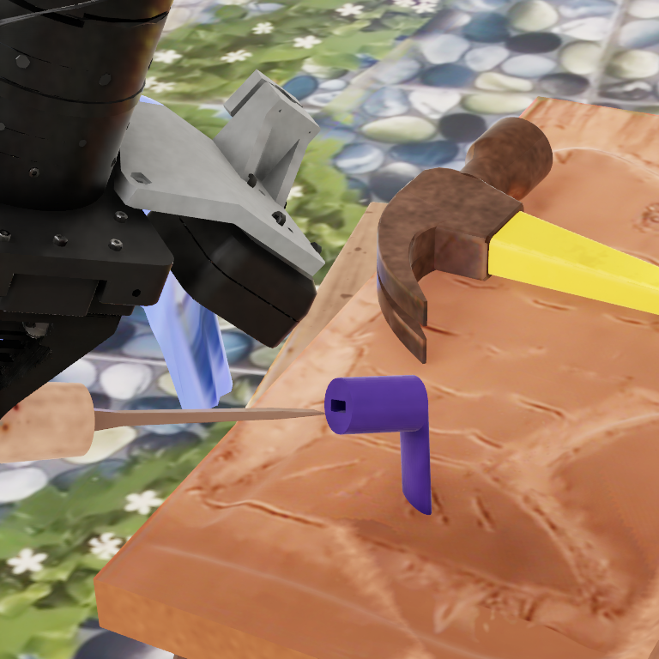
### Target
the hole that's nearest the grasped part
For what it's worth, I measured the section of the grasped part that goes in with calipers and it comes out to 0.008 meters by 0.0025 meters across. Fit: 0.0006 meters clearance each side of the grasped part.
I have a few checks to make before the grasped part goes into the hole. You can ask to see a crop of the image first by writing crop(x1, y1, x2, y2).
crop(230, 330, 370, 470)
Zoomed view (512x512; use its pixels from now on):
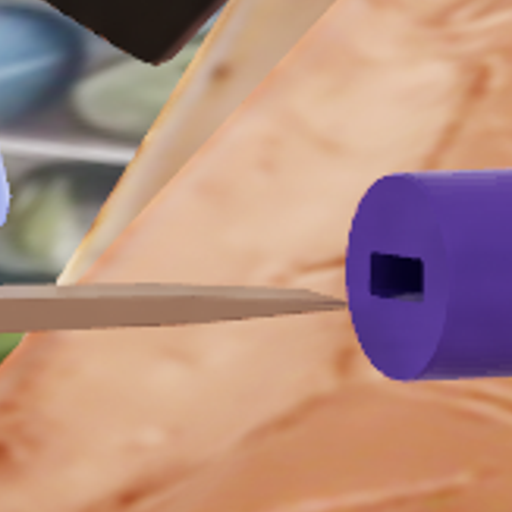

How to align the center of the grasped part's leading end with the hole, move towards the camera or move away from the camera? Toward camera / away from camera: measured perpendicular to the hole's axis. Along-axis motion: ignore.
Towards

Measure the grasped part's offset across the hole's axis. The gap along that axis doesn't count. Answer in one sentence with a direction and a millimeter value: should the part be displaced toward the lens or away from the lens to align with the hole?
It should be displaced 4 mm toward the lens.

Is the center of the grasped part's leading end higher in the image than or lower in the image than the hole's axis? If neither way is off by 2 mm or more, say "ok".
ok

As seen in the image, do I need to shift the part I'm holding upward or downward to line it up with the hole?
upward

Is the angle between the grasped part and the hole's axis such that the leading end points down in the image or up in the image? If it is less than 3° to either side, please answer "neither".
neither

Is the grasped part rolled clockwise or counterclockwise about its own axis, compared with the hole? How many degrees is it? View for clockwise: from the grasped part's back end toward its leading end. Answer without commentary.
Clockwise, 4°

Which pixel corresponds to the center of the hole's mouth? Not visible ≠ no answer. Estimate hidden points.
x=396, y=277

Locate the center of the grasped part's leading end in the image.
x=325, y=298

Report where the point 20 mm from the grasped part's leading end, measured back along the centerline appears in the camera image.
x=120, y=305

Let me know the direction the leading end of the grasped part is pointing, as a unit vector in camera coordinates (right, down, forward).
[0.87, -0.01, 0.50]

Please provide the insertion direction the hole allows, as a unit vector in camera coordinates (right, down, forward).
[0.87, -0.02, 0.50]

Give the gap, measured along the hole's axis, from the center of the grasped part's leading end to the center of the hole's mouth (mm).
5 mm

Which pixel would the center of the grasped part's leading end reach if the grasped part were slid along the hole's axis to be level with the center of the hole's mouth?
x=372, y=296

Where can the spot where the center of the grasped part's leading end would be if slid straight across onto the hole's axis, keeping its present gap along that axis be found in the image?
x=348, y=279
